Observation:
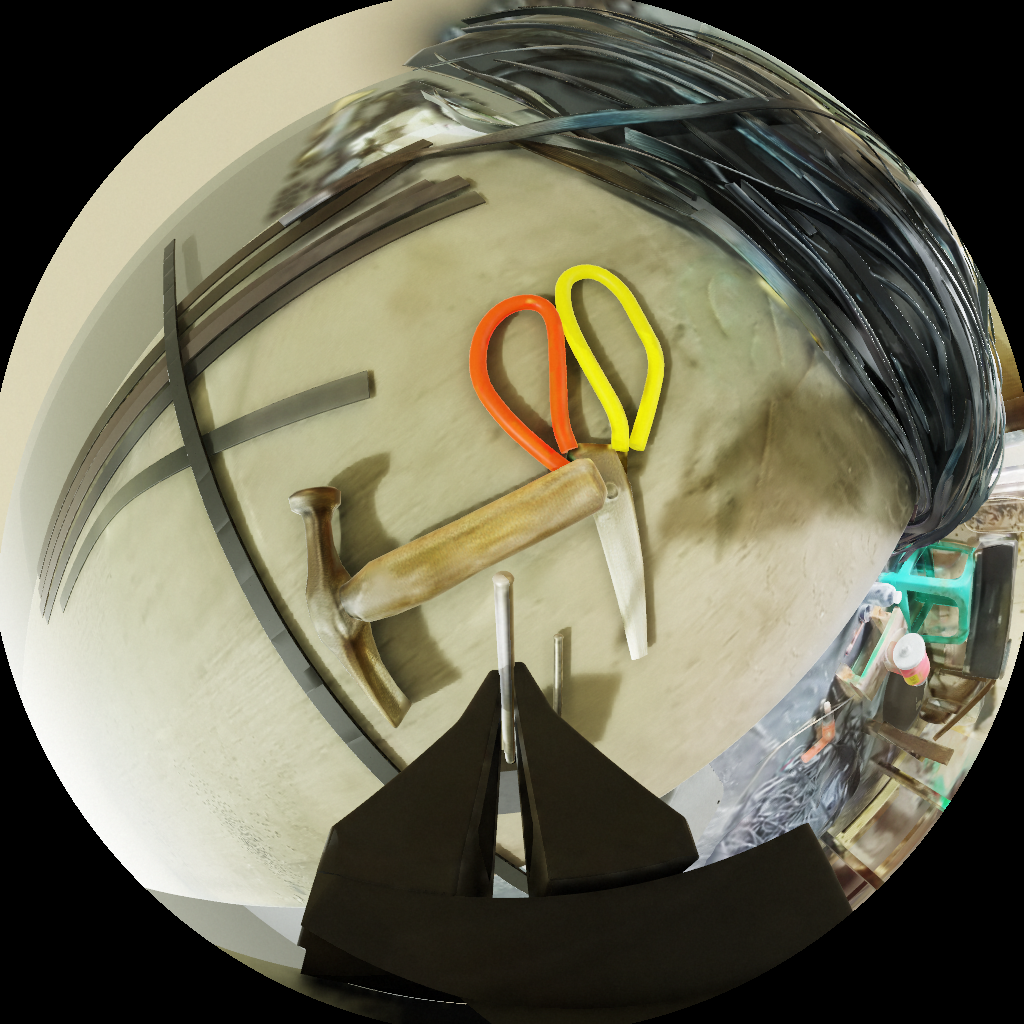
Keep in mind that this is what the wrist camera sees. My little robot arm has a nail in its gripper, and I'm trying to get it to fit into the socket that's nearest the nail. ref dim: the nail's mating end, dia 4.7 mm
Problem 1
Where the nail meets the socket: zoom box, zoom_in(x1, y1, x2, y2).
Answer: zoom_in(440, 680, 580, 820)
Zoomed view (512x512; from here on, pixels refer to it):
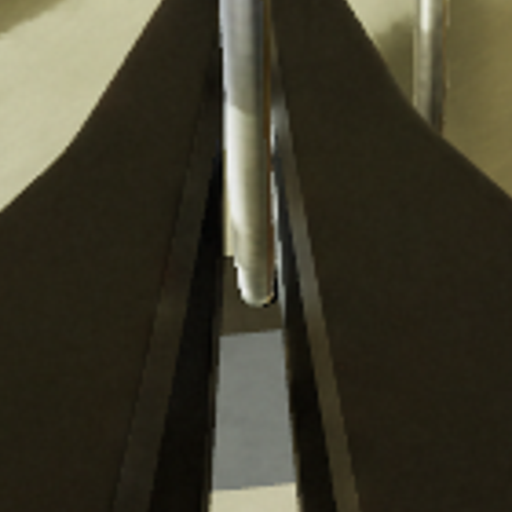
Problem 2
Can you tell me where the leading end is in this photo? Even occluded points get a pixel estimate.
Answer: (257, 292)
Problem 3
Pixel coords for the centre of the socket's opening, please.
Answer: (259, 290)
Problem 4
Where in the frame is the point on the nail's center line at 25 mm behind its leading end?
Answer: (252, 186)
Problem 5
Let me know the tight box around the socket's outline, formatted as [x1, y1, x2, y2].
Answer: [237, 275, 282, 306]
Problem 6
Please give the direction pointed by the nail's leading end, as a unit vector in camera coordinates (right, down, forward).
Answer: [0.02, 0.91, 0.42]
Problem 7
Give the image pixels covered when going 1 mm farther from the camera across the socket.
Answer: 5.7
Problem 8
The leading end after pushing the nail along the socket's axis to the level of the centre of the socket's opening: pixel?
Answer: (258, 347)
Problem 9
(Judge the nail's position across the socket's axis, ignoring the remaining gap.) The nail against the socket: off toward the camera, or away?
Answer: toward the camera
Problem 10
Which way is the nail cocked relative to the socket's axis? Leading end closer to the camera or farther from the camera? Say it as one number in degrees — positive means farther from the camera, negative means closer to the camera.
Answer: 15
